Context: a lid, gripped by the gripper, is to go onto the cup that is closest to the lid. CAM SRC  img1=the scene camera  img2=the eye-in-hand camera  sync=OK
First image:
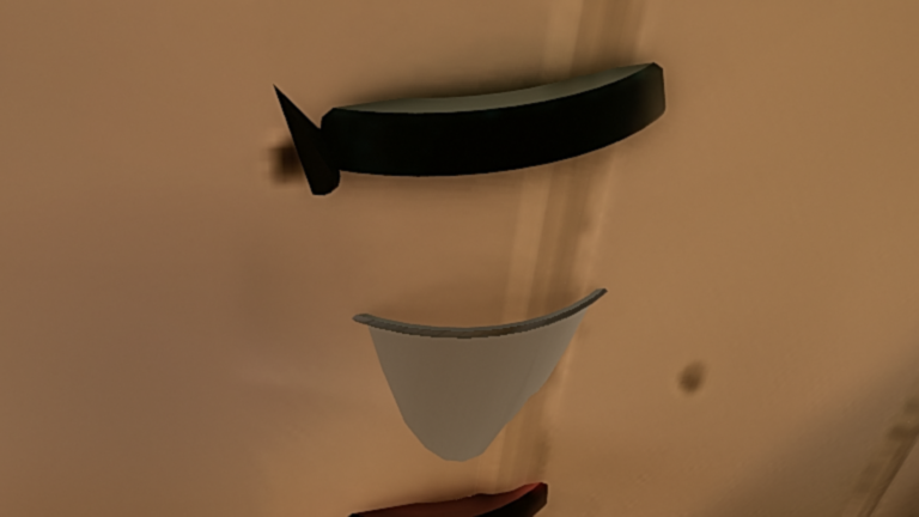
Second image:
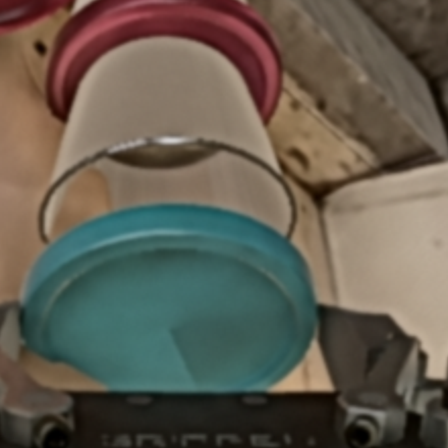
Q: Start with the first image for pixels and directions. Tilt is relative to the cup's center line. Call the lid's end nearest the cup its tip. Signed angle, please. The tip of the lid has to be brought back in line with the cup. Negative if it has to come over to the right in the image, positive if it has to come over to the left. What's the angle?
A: 8°

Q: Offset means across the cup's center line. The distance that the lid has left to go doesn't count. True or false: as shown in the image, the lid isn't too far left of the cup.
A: False

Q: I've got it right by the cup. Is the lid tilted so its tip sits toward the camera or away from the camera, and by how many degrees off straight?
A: Tip toward the camera, 3°

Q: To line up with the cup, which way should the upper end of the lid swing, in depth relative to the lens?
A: Toward the lens

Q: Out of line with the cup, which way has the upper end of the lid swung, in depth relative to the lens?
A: Away from the lens
